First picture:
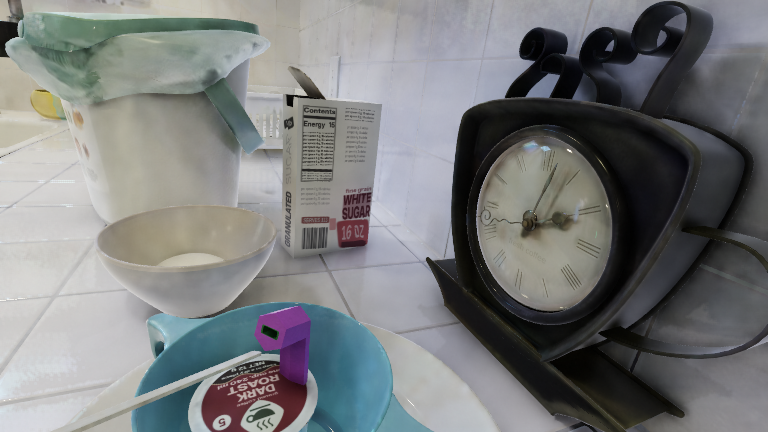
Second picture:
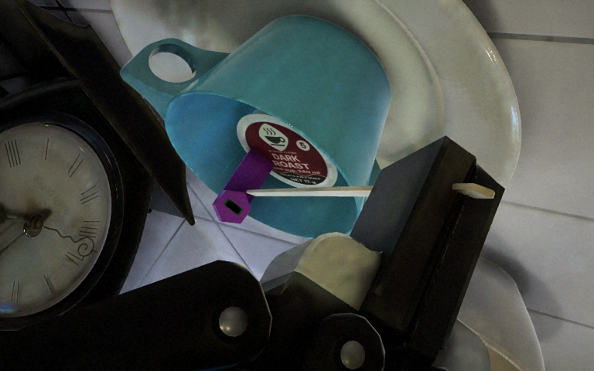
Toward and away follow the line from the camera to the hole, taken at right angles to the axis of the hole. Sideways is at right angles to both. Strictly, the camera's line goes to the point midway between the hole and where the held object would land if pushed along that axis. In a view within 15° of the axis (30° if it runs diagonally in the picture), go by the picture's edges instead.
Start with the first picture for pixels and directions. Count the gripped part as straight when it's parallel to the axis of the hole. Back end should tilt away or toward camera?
toward
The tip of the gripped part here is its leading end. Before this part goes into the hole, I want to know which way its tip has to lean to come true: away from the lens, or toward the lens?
Away from the lens
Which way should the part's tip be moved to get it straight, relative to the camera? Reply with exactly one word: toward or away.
away
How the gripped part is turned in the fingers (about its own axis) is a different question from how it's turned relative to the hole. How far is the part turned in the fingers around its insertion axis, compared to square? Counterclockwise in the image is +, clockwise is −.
16°
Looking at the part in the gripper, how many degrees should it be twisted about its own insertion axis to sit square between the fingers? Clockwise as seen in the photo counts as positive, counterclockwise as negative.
16°
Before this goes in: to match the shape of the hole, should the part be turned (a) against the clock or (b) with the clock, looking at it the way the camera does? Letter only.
b
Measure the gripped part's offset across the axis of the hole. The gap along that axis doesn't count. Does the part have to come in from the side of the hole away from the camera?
Yes
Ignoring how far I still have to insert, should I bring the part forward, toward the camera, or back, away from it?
I should bring it forward.
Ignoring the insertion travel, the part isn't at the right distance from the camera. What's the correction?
Bring it closer to the camera.
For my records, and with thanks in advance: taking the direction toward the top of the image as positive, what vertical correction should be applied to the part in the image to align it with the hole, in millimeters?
+5.4 mm
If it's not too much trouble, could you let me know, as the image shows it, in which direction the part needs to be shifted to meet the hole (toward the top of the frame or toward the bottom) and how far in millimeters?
Toward the top of the frame, 5.4 mm
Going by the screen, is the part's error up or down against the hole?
The error is down on the screen.
